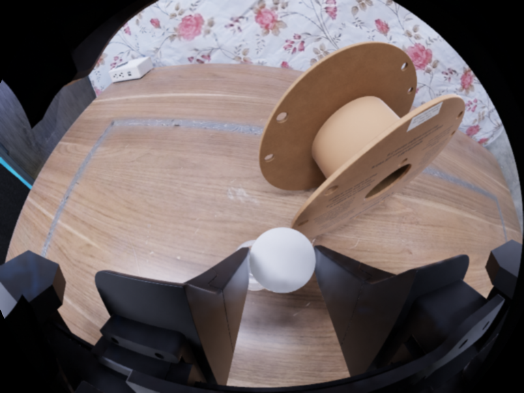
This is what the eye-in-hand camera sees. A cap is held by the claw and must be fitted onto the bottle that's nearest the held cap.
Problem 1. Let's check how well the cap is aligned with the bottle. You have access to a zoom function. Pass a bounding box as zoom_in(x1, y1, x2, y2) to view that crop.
zoom_in(210, 200, 350, 340)
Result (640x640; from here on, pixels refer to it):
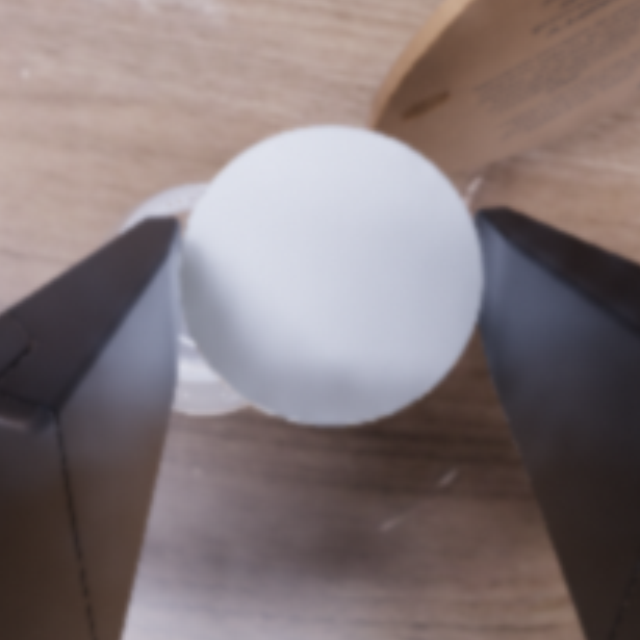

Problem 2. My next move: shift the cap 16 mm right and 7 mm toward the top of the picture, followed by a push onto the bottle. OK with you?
Not yet. That move goes the wrong way. Tilt the cap's top 2° toward the top of the picture, pivoting on its lower end. Shift the cap 16 mm left and 7 mm toward the top of the picture. Then guide it straight on.

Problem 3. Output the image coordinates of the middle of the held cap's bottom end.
(319, 288)

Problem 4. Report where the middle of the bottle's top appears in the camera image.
(203, 272)

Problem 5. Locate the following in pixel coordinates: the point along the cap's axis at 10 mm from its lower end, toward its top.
(327, 279)

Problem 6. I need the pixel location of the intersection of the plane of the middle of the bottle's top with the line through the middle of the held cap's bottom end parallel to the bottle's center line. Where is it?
(301, 312)
